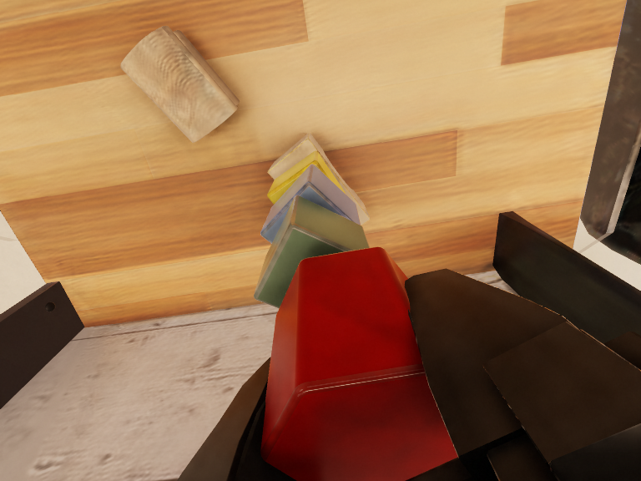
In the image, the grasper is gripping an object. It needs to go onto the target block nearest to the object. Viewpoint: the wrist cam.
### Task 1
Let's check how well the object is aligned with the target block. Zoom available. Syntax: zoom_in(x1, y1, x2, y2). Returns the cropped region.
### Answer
zoom_in(220, 131, 570, 481)
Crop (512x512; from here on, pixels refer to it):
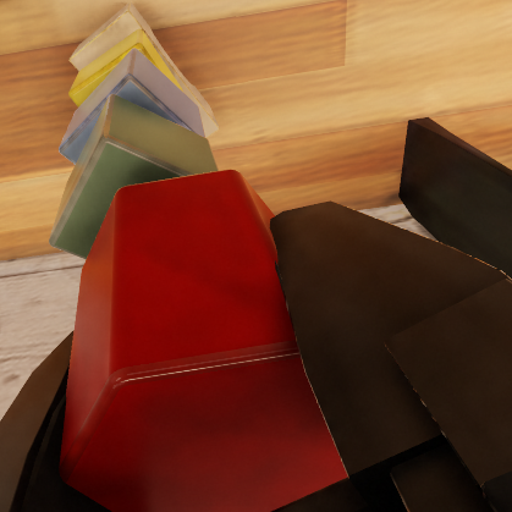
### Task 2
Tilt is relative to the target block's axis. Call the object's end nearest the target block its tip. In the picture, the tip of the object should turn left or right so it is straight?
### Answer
right
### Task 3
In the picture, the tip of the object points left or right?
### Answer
left
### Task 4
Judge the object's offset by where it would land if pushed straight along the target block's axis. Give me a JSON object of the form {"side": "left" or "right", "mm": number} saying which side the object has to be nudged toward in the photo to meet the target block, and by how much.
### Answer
{"side": "left", "mm": 10.0}
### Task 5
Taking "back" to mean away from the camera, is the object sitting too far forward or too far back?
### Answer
too far back
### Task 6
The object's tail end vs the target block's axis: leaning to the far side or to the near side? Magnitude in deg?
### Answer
far side, 3 degrees
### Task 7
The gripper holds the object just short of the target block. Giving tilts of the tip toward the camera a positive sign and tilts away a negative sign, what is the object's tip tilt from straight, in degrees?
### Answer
+3°
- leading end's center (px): (186, 254)
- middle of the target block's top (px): (135, 220)
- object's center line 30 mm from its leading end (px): (218, 389)
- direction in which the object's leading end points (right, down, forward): [-0.07, -0.45, 0.89]
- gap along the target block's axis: 6.6 mm
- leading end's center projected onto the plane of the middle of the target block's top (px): (183, 236)
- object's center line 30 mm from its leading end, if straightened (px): (209, 383)
